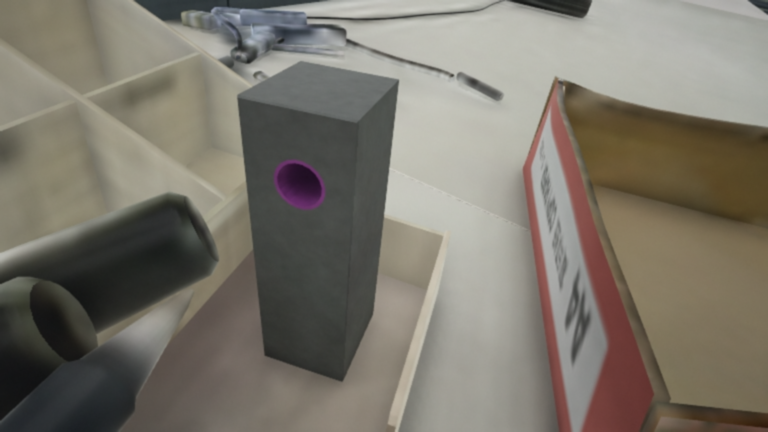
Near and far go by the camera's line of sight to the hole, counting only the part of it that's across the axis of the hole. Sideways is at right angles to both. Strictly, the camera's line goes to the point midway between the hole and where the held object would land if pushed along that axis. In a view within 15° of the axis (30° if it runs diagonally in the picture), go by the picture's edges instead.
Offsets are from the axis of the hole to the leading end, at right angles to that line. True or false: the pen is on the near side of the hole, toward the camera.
True
